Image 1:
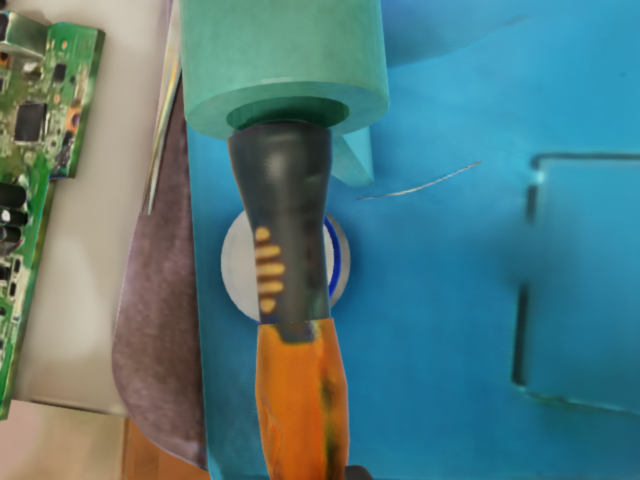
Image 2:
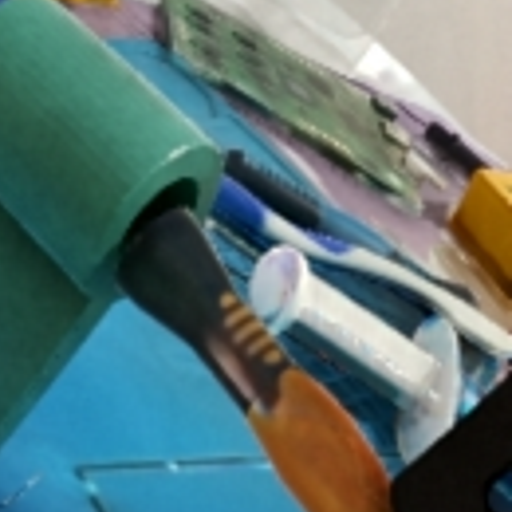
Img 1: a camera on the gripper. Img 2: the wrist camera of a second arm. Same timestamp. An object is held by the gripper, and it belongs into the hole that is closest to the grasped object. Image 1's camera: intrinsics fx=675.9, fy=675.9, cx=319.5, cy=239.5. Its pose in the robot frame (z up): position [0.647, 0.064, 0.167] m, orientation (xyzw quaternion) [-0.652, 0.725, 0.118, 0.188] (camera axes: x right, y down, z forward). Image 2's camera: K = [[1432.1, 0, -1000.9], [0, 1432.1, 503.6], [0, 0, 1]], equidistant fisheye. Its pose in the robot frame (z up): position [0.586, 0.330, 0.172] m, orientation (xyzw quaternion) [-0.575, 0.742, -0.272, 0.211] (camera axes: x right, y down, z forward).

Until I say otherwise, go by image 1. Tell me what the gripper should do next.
Shift the object 2 mm to the right and 3 mm nearer to the camera. Then push it straight in.
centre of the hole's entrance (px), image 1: (288, 117)
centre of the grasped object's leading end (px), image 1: (279, 127)
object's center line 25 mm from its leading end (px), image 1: (291, 271)
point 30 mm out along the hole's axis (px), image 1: (301, 294)
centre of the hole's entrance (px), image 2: (157, 227)
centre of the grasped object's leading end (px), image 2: (145, 241)
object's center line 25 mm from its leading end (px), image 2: (241, 353)
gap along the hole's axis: 1 mm
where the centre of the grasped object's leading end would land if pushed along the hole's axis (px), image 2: (143, 238)
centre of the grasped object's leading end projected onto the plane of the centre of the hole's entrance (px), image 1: (278, 123)
